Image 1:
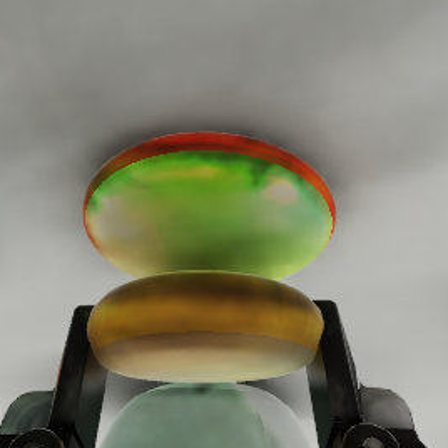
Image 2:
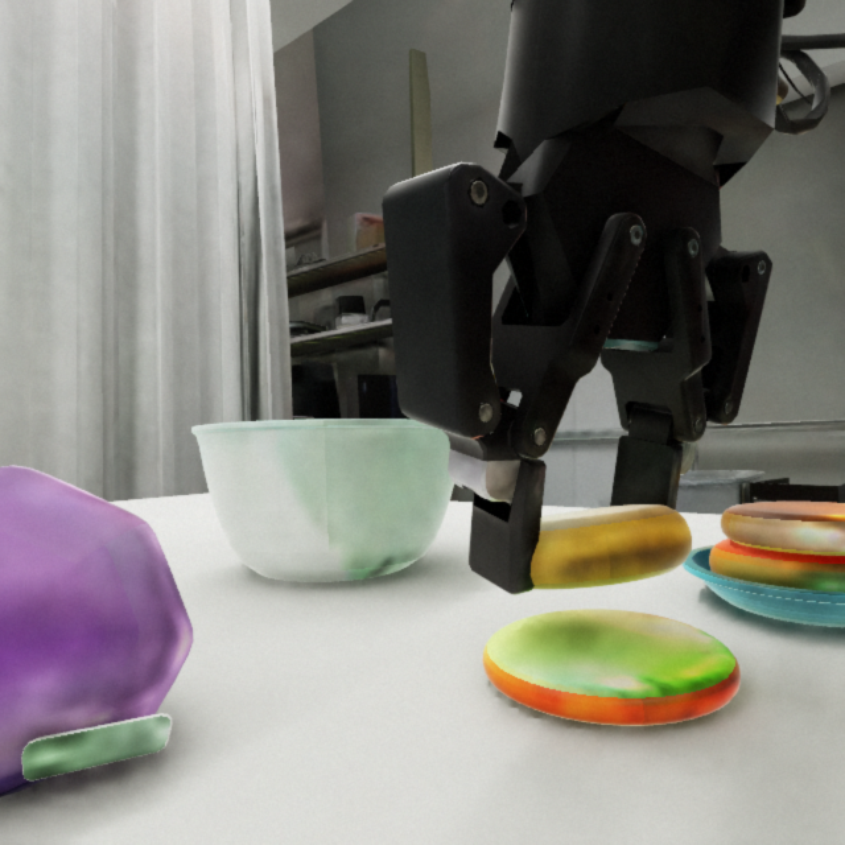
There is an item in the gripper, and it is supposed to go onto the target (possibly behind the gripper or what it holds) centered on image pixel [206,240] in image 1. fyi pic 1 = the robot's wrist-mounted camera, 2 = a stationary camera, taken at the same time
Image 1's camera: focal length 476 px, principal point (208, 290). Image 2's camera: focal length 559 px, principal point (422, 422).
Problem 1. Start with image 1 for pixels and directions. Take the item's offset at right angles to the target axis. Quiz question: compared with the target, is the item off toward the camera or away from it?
Away from it
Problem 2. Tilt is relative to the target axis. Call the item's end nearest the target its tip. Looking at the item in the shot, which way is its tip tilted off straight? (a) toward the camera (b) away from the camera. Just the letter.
a
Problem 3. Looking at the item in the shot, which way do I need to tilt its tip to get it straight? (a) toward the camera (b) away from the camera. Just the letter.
b
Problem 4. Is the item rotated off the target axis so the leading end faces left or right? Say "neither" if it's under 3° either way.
neither
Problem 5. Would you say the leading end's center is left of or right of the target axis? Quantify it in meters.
right, 0.0012 m
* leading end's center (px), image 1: (207, 302)
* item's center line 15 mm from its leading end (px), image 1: (207, 353)
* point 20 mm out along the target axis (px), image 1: (203, 299)
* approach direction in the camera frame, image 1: [0.03, -0.87, 0.50]
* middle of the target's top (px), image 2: (604, 639)
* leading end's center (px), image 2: (587, 576)
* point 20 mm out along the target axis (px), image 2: (602, 573)
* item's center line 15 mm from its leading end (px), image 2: (579, 527)
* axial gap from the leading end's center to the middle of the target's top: 0.0183 m
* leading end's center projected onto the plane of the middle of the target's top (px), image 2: (589, 636)
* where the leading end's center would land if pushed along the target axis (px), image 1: (209, 250)
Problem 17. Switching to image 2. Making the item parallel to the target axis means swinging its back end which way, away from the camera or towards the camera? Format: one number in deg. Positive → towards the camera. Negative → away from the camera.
+5
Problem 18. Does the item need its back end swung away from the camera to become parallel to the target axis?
no
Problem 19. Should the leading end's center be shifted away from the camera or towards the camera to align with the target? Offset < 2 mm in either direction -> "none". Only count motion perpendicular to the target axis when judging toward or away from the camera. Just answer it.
towards
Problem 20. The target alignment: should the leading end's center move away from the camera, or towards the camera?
towards
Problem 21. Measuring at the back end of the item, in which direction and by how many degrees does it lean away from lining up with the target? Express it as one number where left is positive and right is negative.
+7°
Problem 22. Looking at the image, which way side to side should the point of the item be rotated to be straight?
Left
